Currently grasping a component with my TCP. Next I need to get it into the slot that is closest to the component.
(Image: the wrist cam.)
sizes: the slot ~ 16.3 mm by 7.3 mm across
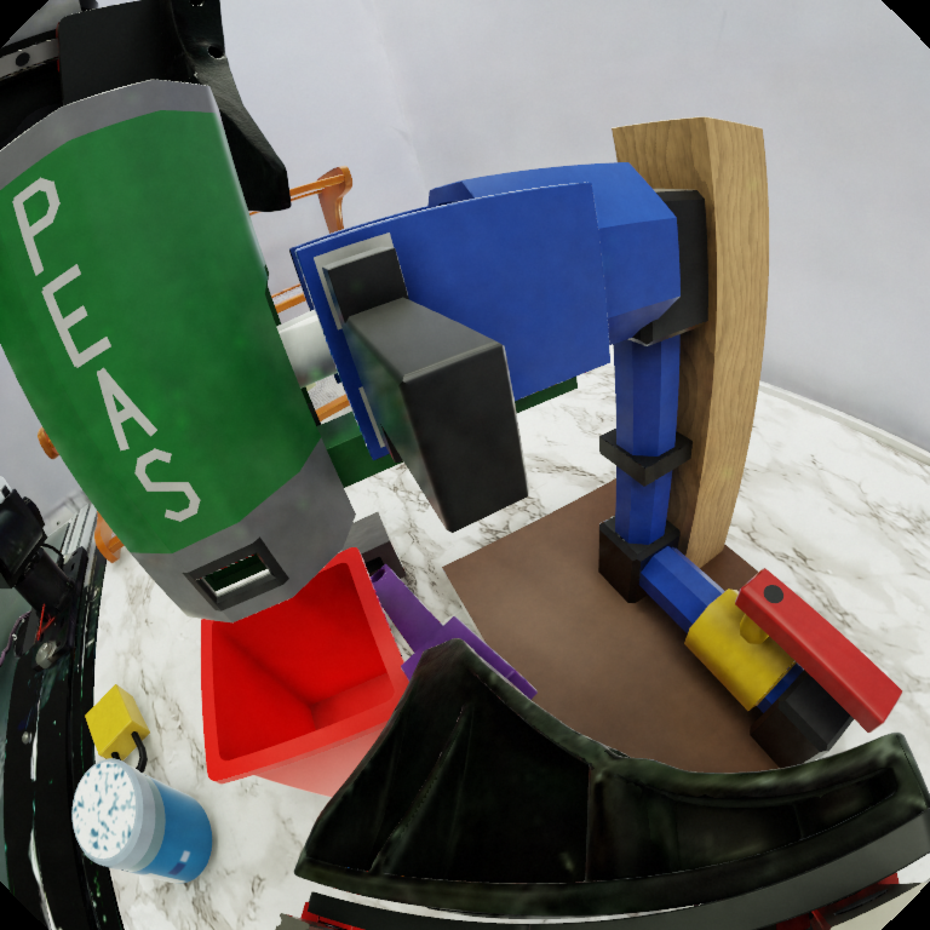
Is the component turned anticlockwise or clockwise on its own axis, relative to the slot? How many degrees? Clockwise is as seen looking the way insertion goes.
anticlockwise, 15 degrees
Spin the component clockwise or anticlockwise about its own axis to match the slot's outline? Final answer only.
clockwise
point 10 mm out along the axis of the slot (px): (372, 574)
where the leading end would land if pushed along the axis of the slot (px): (373, 560)
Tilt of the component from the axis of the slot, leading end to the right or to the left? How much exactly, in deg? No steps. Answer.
left, 8 degrees
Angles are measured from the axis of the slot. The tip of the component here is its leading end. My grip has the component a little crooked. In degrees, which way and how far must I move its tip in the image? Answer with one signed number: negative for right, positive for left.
-8°
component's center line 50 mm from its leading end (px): (404, 609)
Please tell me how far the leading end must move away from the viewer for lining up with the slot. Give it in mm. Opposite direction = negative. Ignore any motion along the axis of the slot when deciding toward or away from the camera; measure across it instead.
3.3
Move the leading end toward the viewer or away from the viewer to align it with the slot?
away
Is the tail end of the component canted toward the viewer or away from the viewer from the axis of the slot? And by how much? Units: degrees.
toward, 5 degrees
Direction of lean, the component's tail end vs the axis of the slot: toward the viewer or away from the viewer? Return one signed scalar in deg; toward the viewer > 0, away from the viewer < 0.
5
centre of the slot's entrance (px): (370, 566)
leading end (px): (377, 574)
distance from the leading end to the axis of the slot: 4.4 mm
